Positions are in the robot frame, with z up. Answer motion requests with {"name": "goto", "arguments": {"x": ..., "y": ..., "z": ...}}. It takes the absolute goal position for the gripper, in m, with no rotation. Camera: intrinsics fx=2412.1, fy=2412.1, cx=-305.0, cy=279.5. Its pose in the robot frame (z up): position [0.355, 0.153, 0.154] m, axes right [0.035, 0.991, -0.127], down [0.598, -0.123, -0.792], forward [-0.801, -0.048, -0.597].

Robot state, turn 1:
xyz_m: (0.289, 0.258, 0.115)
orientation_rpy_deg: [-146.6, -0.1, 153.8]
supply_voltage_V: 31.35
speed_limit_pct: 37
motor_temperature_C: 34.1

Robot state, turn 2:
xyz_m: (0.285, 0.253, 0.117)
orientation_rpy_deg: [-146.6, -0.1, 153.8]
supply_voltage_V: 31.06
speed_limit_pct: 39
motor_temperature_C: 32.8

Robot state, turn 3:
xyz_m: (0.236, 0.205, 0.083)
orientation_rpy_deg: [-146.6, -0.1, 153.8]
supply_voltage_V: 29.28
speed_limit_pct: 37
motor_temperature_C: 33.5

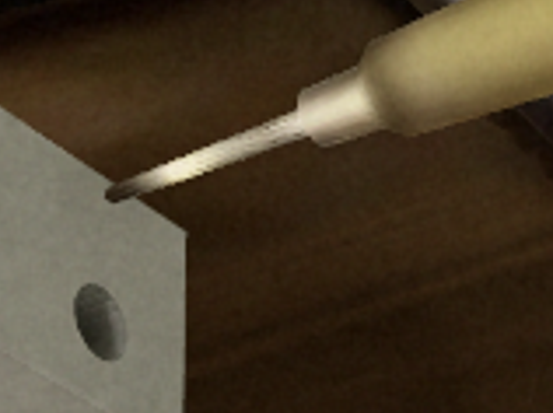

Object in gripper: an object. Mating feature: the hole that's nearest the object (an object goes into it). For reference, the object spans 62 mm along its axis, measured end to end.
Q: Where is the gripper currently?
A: (0.236, 0.205, 0.083)
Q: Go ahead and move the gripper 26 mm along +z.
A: {"name": "goto", "arguments": {"x": 0.236, "y": 0.205, "z": 0.109}}
